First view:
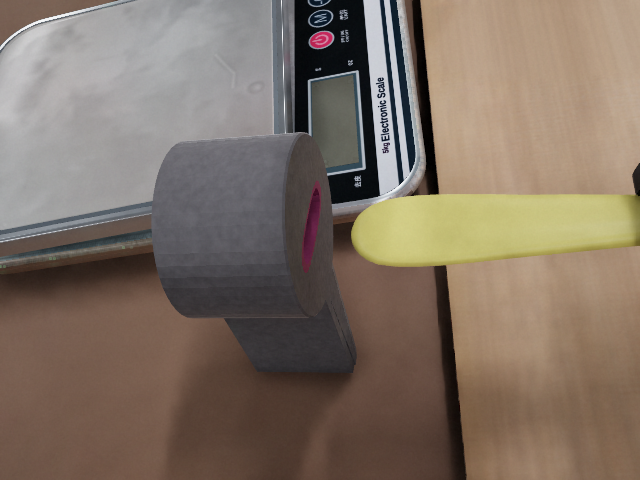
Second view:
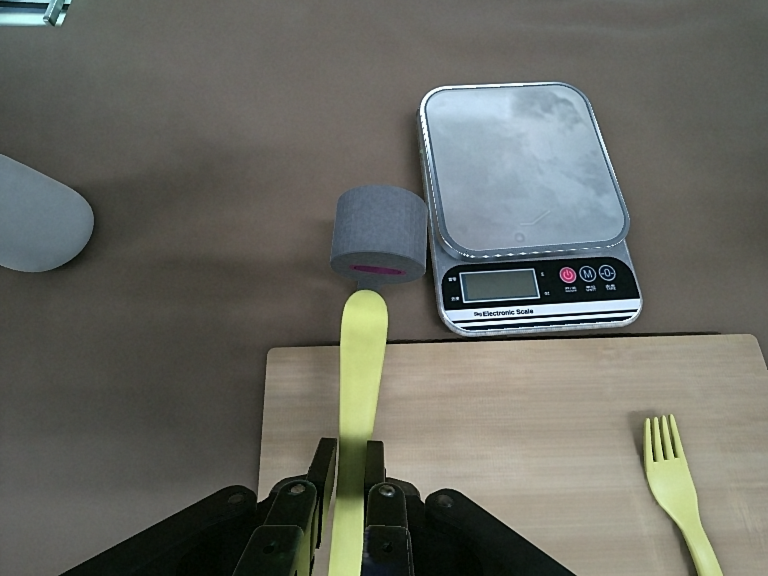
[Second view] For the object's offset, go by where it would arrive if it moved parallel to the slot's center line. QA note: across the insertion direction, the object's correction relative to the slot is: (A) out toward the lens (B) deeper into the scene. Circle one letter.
B

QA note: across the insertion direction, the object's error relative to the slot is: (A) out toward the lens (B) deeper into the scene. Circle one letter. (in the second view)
A

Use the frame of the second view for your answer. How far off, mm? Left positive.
4.4 mm

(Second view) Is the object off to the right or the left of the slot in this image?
The left

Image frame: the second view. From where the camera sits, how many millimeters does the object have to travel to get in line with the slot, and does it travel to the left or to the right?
4.4 mm, to the right
